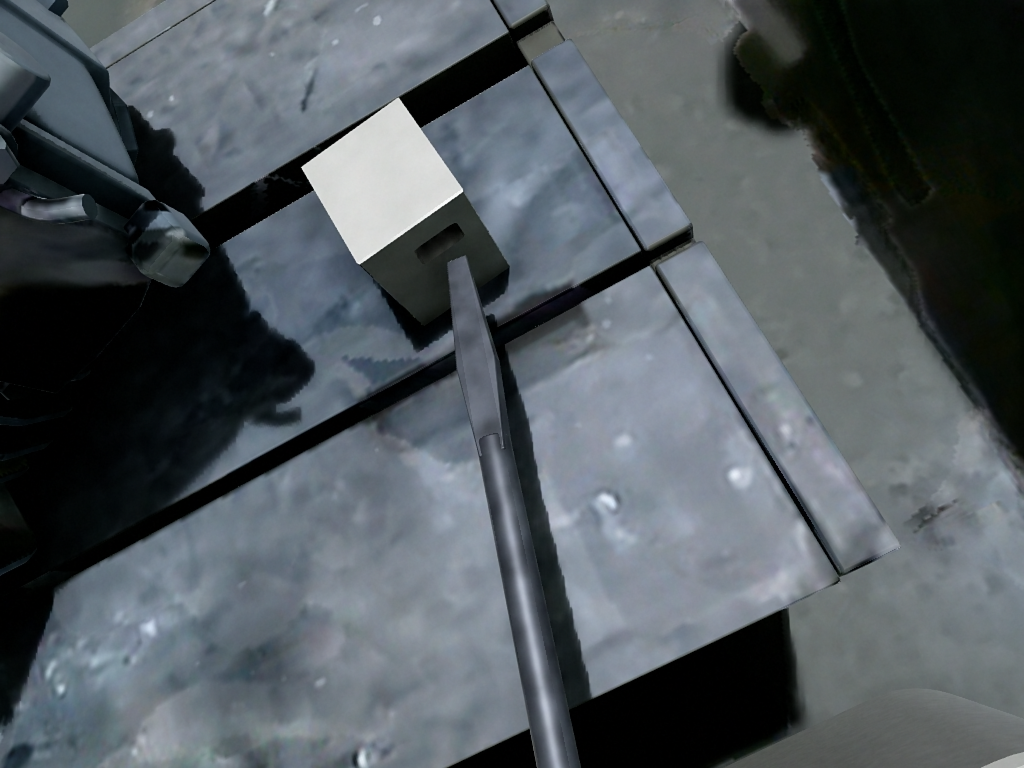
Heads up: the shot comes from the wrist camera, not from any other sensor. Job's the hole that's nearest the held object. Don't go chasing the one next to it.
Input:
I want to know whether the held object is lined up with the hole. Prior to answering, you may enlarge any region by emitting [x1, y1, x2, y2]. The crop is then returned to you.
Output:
[370, 160, 550, 340]
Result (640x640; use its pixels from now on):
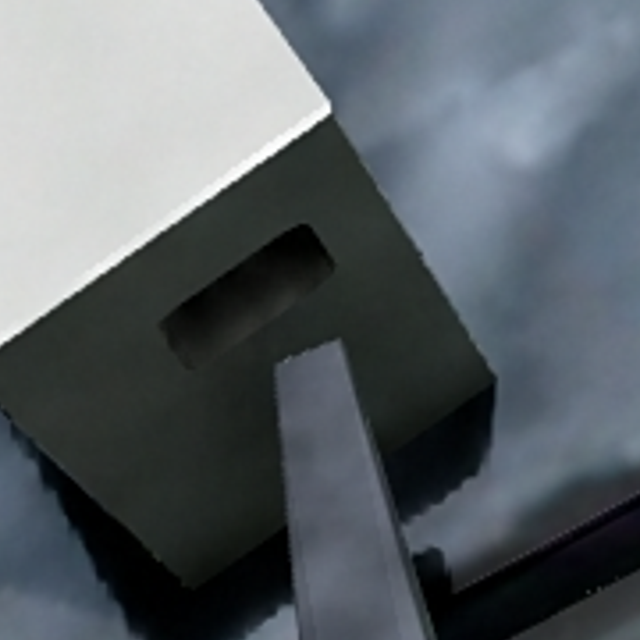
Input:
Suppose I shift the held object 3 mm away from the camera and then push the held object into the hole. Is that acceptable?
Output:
No. That move goes the wrong way. Tilt the held object's back end 16.9 degrees right and 9.2 degrees away from the camera, pivoting on its leading end. Move the held object 3 mm towards the camera. Then slide it straight in.
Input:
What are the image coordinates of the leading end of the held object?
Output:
x=308, y=353
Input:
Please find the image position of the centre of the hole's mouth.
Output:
x=246, y=298
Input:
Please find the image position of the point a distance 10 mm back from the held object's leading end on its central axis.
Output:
x=332, y=471
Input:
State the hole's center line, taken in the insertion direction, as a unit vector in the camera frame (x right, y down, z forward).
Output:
[-0.50, -0.77, 0.39]
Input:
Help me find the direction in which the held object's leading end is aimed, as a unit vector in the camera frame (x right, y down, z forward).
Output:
[-0.19, -0.84, 0.50]
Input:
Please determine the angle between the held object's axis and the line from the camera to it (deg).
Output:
49.5
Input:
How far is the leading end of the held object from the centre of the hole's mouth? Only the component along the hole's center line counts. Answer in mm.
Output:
4 mm
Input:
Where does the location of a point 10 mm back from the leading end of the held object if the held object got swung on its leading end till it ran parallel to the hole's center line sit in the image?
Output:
x=381, y=463
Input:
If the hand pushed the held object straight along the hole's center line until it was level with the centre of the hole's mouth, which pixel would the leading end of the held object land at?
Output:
x=279, y=309
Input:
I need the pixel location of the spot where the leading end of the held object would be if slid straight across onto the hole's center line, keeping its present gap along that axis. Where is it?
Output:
x=276, y=343
